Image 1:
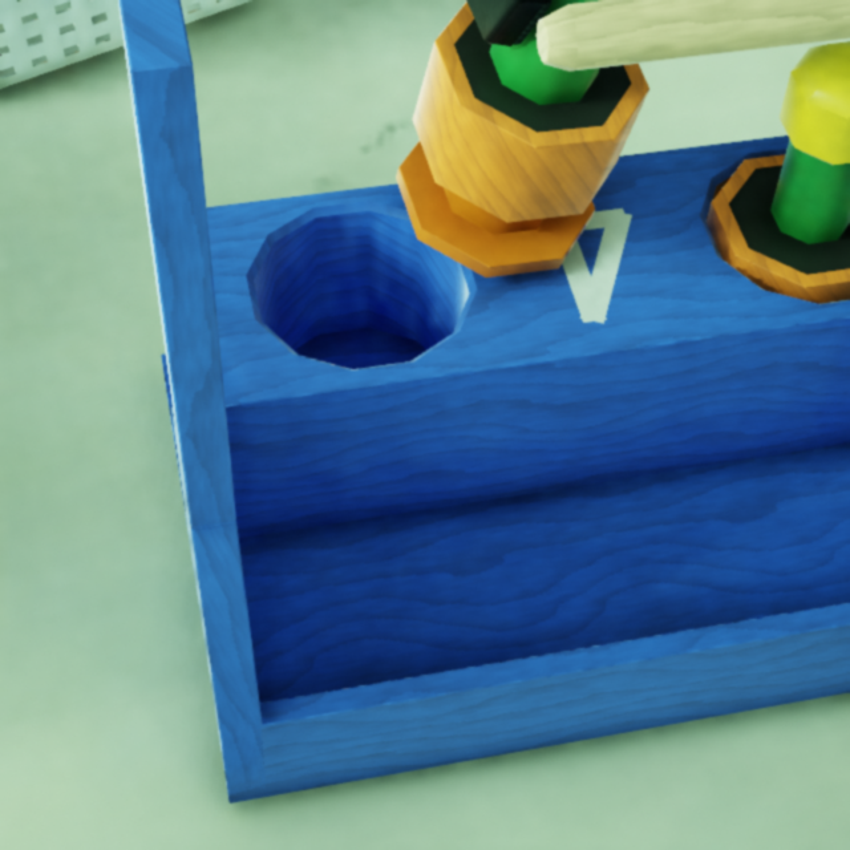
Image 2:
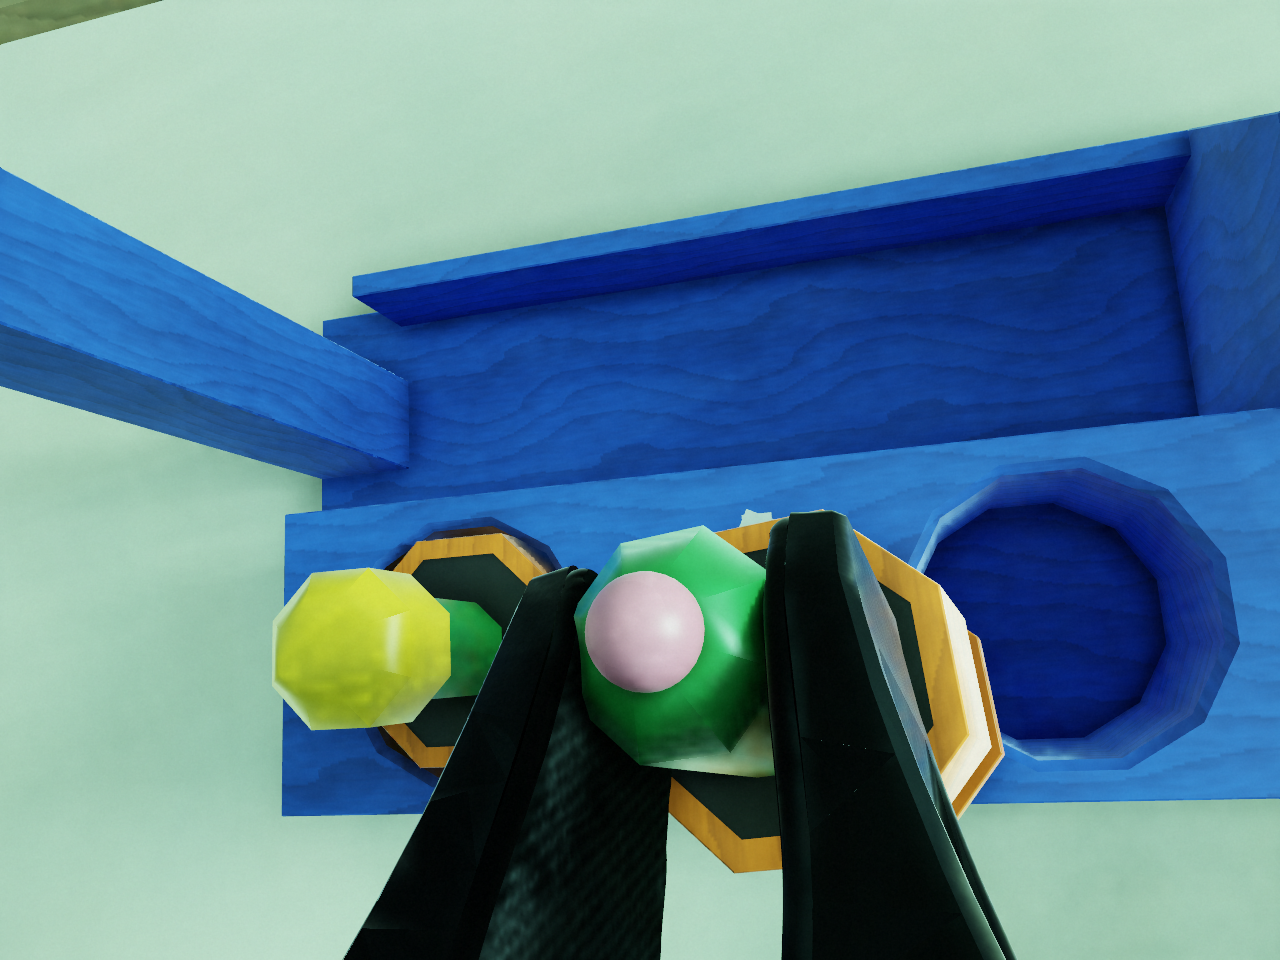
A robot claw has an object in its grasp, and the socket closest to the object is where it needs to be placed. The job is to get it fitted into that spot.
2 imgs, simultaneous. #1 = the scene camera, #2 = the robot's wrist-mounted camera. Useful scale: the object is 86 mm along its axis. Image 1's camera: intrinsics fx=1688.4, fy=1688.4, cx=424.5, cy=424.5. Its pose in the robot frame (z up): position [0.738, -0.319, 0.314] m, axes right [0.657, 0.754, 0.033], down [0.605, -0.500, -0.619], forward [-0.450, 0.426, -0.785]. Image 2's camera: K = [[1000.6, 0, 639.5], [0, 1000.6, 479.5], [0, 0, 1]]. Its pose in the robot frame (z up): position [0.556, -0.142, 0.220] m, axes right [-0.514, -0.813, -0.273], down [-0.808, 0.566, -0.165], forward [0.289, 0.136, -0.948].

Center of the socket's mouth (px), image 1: (361, 282)
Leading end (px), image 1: (493, 199)
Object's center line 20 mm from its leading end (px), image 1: (516, 138)
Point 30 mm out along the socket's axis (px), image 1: (362, 177)
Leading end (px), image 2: (857, 715)
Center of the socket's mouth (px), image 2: (1061, 611)
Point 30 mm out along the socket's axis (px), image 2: (1092, 601)
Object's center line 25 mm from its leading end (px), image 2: (816, 699)
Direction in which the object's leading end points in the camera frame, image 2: [0.41, 0.29, 0.87]
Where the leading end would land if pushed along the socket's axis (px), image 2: (859, 713)
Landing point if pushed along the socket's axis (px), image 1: (492, 216)
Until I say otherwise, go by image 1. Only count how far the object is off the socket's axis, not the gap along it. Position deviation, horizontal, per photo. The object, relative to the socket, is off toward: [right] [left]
Right
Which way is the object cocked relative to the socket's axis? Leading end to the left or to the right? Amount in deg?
10° left
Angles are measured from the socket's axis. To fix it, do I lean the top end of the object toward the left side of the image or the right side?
Left side
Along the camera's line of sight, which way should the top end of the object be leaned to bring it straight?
Away from the camera
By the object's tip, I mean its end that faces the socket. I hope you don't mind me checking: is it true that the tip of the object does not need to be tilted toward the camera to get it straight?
No
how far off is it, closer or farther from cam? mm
farther, 21.2 mm
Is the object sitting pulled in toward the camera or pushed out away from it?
Pushed out away from the camera, 21.2 mm.
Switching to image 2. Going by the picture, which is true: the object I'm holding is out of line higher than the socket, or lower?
lower
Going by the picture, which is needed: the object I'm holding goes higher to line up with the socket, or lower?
higher
